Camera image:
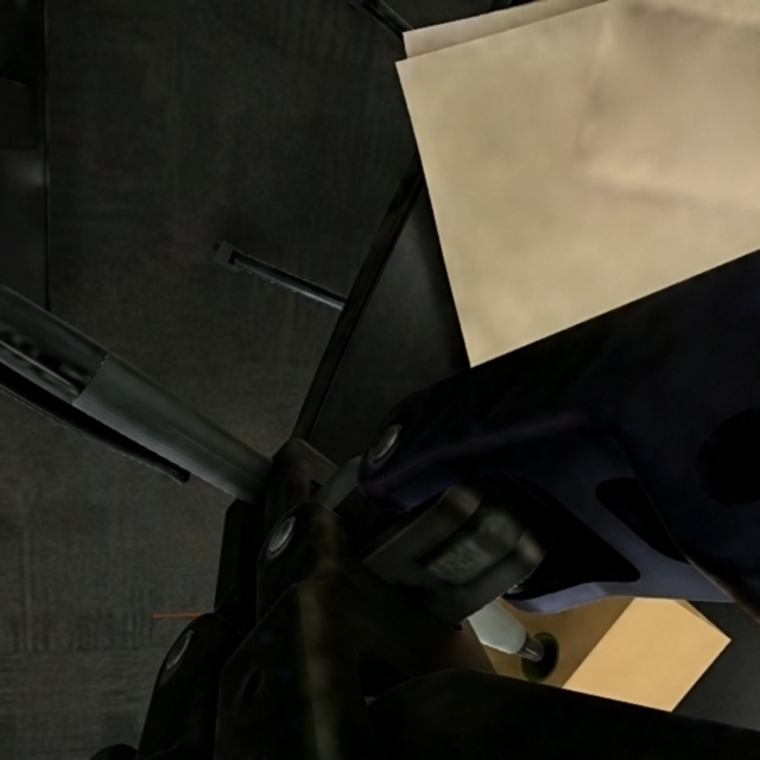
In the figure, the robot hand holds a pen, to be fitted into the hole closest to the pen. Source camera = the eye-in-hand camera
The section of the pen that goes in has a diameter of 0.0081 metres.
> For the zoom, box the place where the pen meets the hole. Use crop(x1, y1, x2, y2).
crop(470, 570, 620, 720)
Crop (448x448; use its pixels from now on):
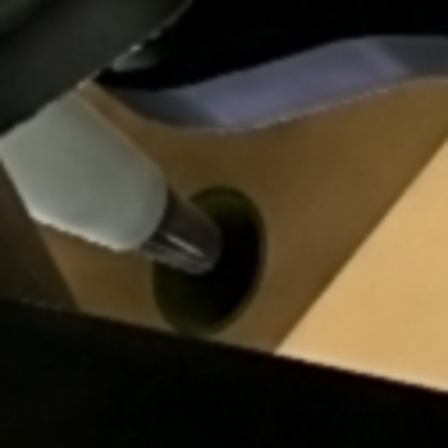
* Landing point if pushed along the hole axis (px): (225,261)
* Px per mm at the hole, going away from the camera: 9.7
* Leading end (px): (203,248)
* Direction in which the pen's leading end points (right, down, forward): [0.73, 0.56, 0.39]
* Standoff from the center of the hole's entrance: 2.5 mm
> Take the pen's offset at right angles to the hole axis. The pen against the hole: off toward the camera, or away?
toward the camera
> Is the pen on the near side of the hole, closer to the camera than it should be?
Yes
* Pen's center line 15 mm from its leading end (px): (72,167)
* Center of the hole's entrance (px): (208,260)
